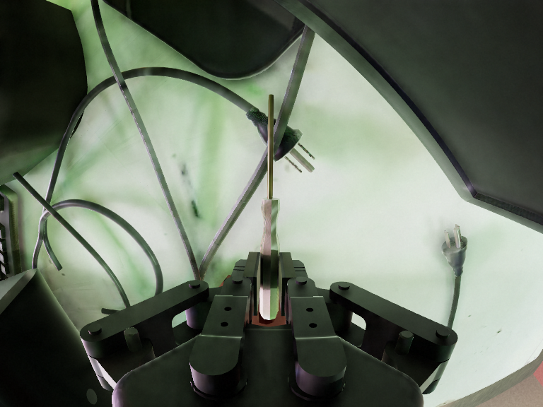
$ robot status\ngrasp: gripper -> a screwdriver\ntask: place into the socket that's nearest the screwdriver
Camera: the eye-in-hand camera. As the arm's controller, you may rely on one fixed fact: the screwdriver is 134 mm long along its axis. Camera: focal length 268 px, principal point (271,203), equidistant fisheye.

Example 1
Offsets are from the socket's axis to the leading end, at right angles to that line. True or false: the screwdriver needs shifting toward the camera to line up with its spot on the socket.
False
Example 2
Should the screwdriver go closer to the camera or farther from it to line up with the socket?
Farther
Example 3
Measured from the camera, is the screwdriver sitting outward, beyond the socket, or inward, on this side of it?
Inward
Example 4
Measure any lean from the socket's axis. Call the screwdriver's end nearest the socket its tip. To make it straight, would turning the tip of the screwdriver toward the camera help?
No
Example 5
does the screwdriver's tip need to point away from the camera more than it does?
yes
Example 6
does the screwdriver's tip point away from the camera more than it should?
no
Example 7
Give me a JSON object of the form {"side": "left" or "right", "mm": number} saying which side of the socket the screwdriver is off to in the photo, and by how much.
{"side": "right", "mm": 2}
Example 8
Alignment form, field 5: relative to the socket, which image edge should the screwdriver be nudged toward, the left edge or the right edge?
Left edge
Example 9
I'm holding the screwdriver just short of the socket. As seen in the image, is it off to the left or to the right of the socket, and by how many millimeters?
To the right, 2 mm
